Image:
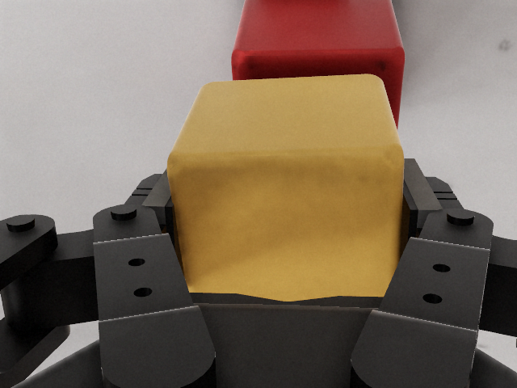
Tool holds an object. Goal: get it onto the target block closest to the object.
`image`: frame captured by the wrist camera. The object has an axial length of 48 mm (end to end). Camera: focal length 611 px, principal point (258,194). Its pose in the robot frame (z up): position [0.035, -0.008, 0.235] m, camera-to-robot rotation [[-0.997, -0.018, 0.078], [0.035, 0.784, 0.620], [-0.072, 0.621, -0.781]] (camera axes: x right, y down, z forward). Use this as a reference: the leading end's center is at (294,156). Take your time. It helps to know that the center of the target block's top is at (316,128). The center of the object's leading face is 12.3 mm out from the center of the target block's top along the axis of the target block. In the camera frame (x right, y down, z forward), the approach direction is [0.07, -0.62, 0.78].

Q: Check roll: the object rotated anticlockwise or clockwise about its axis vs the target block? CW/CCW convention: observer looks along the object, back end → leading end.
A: Anticlockwise

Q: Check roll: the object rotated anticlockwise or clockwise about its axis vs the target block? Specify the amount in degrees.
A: 2.2° anticlockwise

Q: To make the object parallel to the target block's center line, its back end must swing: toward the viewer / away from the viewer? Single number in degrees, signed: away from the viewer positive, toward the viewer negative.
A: +8.7

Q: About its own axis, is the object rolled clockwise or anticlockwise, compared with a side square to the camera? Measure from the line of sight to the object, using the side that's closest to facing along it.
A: Anticlockwise

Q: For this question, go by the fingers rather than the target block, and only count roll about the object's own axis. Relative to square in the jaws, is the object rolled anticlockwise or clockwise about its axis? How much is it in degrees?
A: 3.3° anticlockwise

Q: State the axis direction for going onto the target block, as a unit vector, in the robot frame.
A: [0.00, 0.00, -1.00]

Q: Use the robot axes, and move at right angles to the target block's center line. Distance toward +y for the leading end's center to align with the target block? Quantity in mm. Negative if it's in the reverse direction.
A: -1.8

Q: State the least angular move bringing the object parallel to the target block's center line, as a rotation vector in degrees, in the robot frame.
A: [-9, 0, 0]

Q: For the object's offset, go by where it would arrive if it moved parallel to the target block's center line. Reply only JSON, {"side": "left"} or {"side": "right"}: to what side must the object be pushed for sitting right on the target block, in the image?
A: {"side": "right"}

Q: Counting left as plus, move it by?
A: -6.2 mm

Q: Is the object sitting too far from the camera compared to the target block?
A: Yes
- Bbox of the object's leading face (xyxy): [201, 71, 381, 229]
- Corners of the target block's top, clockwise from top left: (230,55), (406,53), (391,191), (241,190)
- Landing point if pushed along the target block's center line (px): (295,133)
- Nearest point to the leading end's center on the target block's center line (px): (316,151)
